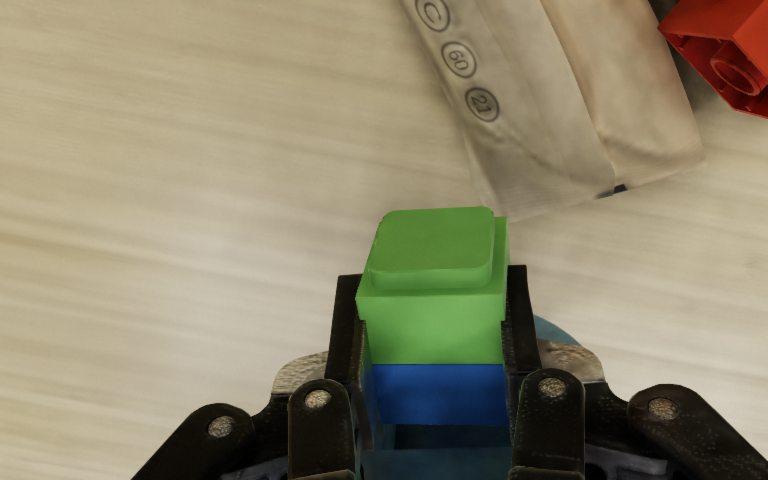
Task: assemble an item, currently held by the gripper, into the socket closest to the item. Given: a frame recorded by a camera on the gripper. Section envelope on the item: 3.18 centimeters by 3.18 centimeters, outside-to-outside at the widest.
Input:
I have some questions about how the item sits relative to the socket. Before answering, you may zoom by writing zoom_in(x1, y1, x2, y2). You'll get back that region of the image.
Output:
zoom_in(280, 90, 670, 480)
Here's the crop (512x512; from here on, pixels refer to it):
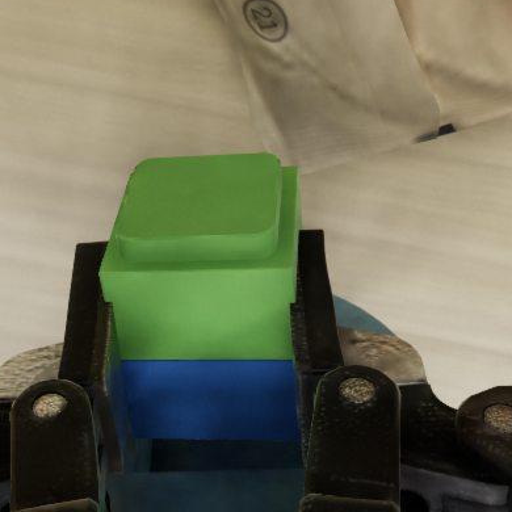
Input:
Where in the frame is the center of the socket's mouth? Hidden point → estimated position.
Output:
(220, 404)
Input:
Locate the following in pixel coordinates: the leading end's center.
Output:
(225, 379)
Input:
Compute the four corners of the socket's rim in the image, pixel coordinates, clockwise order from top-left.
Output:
(145, 350), (300, 343), (310, 467), (132, 472)
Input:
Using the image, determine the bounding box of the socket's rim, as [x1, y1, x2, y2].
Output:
[132, 343, 310, 472]
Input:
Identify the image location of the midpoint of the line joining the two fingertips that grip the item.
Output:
(207, 274)
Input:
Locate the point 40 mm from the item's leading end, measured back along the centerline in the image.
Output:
(202, 207)
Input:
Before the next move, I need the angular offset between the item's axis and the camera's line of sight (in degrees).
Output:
48°
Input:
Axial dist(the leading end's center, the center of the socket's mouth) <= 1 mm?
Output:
no
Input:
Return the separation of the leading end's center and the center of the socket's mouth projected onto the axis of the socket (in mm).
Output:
4.9 mm
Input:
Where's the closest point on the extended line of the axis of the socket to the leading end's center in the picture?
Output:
(218, 386)
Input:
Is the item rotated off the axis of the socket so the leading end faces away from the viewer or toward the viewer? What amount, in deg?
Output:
toward, 2°
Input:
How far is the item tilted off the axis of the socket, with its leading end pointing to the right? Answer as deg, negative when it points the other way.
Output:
1
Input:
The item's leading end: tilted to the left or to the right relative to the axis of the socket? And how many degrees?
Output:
right, 1°
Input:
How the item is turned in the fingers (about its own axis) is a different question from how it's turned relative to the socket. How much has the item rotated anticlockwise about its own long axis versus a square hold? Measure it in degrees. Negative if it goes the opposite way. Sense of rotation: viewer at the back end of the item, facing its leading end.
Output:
-6
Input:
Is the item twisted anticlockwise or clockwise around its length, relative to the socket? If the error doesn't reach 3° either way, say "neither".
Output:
clockwise
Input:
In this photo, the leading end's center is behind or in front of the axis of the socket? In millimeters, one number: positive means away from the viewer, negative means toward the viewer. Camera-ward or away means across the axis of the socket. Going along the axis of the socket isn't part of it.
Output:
1.7
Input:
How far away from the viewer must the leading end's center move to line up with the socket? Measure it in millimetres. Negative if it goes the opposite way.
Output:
-1.7
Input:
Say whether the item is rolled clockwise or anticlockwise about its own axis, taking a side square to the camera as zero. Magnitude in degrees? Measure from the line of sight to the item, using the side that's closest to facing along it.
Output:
clockwise, 10°
